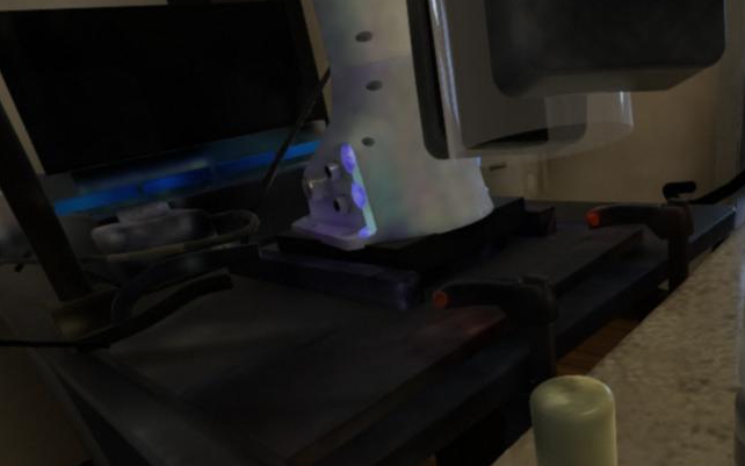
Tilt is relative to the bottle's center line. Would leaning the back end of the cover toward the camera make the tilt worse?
No
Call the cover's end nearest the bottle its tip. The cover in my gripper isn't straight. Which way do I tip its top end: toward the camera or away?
Toward the camera.
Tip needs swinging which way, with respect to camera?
Away from the camera.
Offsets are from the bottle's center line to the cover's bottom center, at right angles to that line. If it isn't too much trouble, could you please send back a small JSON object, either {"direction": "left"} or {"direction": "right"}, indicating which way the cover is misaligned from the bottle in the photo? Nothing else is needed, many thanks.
{"direction": "left"}
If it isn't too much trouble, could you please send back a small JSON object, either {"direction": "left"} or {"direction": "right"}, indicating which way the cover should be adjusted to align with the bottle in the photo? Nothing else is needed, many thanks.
{"direction": "right"}
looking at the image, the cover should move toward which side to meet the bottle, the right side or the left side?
the right side
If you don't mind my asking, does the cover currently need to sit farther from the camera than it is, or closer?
farther
